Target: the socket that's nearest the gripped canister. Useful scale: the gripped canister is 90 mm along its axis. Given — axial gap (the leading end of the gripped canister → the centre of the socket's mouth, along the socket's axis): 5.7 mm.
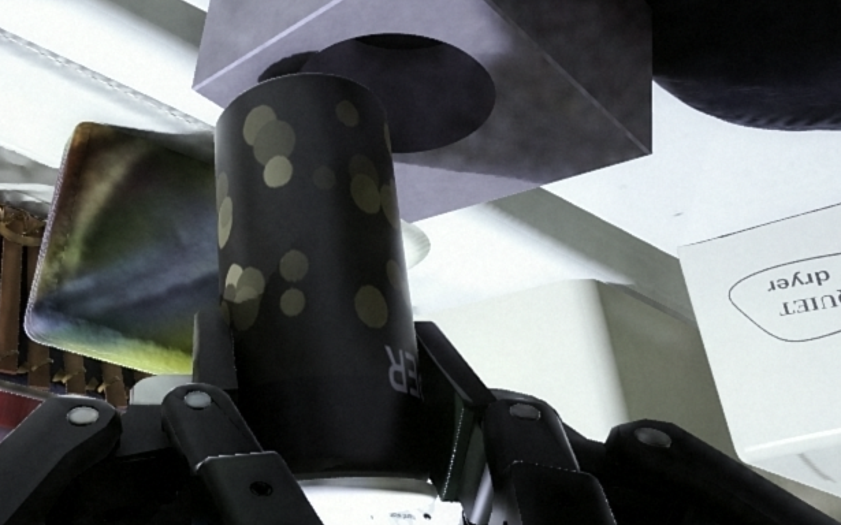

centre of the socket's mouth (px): [391, 100]
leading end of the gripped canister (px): [298, 123]
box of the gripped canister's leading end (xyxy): [215, 68, 382, 167]
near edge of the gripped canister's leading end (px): [300, 69]
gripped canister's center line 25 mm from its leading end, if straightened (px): [283, 216]
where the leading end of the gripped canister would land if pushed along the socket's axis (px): [301, 102]
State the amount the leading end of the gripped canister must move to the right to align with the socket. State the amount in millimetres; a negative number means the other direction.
20.8
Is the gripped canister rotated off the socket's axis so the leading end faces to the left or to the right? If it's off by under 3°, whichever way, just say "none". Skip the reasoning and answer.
left
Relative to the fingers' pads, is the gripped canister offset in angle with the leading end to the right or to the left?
left
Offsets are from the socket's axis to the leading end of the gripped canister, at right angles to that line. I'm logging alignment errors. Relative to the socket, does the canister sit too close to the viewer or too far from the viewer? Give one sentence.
It sits too far from the viewer.
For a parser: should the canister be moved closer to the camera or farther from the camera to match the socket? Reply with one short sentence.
It should be moved closer to the camera.
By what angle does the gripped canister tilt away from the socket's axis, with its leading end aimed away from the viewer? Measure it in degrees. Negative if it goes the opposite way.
1
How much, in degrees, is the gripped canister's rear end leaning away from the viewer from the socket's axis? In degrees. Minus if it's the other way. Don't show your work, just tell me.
-1
